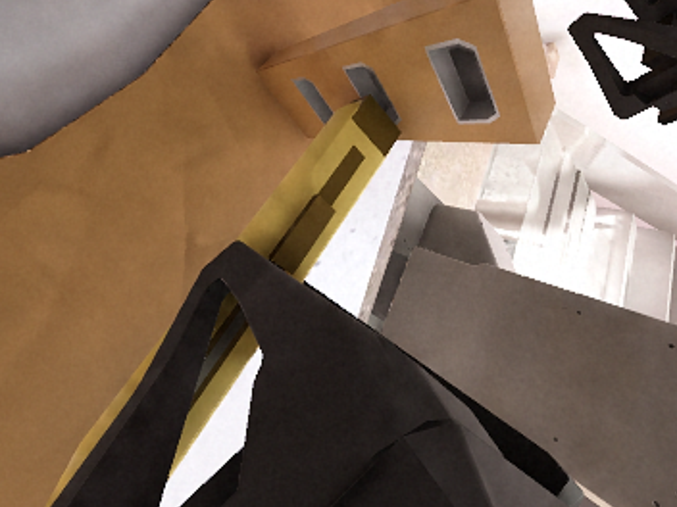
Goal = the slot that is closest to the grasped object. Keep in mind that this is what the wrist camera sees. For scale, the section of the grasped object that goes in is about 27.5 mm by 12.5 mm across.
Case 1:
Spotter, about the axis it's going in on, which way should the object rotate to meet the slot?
Clockwise
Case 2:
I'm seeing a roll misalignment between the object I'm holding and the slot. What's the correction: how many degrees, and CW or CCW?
11° CW
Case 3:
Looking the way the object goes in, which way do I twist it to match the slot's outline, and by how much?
Clockwise, 11°
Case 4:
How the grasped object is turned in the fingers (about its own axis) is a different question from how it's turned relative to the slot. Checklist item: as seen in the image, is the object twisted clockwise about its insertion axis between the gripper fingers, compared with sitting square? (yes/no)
No
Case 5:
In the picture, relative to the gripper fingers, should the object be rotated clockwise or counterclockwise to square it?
It should be rotated clockwise.
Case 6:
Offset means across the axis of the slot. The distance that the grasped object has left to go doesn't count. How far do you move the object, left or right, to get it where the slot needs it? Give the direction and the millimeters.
6.3 mm left
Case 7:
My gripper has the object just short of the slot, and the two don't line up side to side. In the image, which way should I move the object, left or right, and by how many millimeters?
Left, 6.3 mm
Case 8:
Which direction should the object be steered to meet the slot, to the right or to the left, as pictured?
It should be steered to the left.
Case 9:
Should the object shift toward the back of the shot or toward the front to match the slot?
Toward the front
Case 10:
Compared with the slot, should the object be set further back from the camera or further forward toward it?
Further forward
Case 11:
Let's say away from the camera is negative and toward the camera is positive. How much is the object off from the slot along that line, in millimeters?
-8.1 mm
